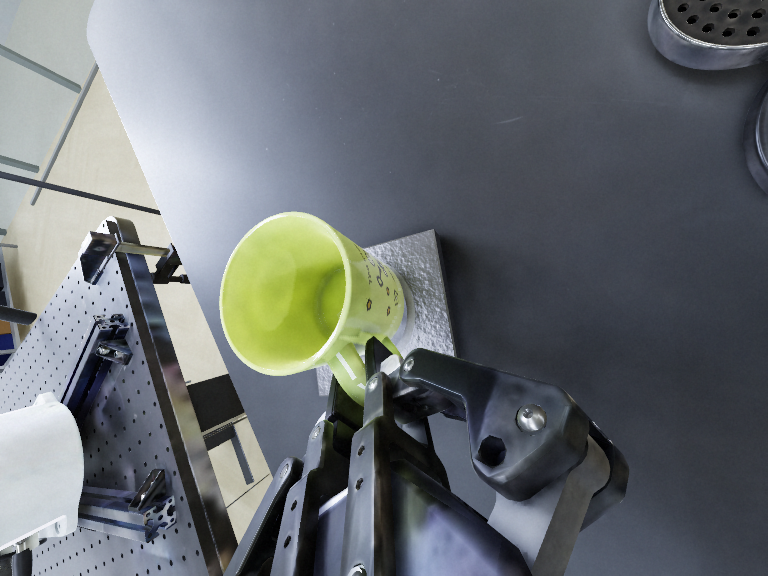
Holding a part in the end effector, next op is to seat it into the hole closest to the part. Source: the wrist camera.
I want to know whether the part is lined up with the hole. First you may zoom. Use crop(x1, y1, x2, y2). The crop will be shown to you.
crop(200, 200, 460, 460)
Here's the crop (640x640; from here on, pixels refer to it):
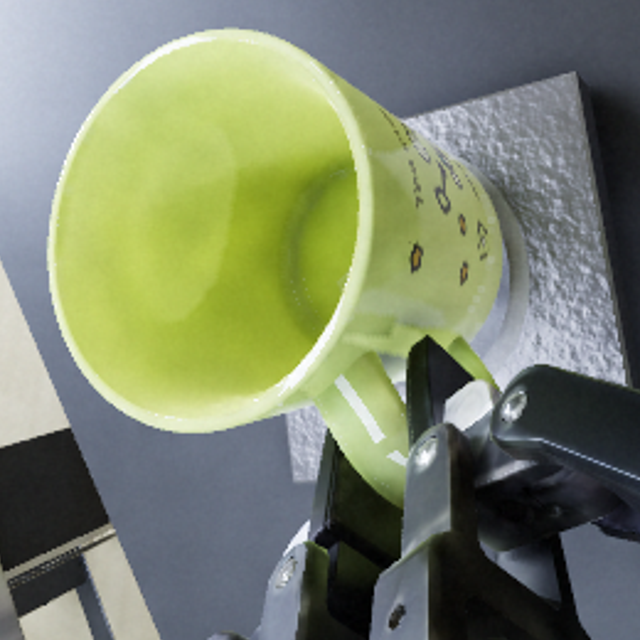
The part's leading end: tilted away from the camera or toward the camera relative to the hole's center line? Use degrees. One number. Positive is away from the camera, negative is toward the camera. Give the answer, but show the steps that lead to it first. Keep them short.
If it were straight, the part would be seen about 29° from end-on
It's seen about 26° from end-on
Its back end leans 29 - 26 = 3° toward the camera, so its leading end points away from the camera
Final answer: 3
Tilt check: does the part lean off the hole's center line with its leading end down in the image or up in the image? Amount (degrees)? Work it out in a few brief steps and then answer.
Leading end at (390, 257)
50 mm back along its center line: (311, 243)
If it were straight, that would be at (304, 262)
The difference has a component of 19.0 px up in the image
At about 3.59 px/mm, that's 19.0 / 3.59 = 5.3 mm
Its back end leans asin(5.3 / 50) = 6° that way, so its leading end points down in the image
Final answer: down, 6°
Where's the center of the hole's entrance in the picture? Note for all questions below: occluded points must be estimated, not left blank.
(398, 277)
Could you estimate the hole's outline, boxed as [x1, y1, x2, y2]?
[302, 161, 509, 395]
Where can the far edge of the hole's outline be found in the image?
(302, 285)
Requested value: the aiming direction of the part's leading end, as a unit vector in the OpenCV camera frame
[0.35, 0.14, 0.93]
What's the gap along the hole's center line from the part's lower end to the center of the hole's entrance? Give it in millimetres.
7.6 mm
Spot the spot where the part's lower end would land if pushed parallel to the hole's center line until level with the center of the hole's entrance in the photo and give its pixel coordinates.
(400, 257)
